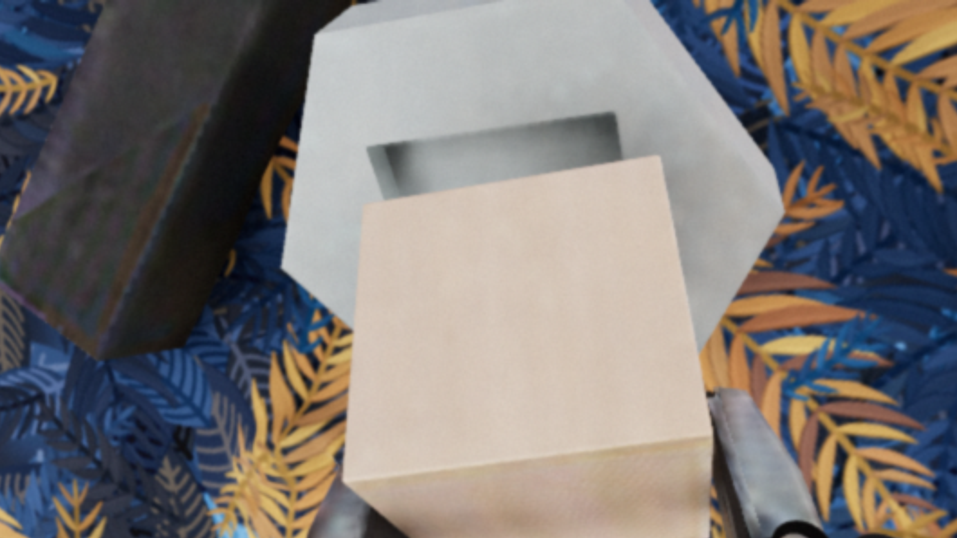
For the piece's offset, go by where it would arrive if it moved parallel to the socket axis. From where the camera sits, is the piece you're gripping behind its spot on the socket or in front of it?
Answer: In front
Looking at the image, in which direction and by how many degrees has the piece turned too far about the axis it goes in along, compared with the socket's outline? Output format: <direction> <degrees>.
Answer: clockwise 2
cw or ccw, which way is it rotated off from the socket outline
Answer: cw
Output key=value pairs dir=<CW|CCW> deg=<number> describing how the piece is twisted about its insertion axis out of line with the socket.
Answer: dir=CW deg=2
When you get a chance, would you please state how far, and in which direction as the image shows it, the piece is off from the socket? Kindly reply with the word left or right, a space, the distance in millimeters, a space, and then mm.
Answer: right 6.4 mm
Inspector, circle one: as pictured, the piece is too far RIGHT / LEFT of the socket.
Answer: Right
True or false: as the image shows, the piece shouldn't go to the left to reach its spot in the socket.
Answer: False
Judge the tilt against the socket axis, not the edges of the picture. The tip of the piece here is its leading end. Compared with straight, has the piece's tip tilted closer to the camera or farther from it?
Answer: Closer to the camera.
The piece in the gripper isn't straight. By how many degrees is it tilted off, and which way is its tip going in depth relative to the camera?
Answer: 19°, tip toward the camera
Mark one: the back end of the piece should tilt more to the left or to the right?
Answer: left
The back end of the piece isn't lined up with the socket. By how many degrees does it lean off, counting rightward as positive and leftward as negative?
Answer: +16°
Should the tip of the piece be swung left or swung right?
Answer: It should be swung right.
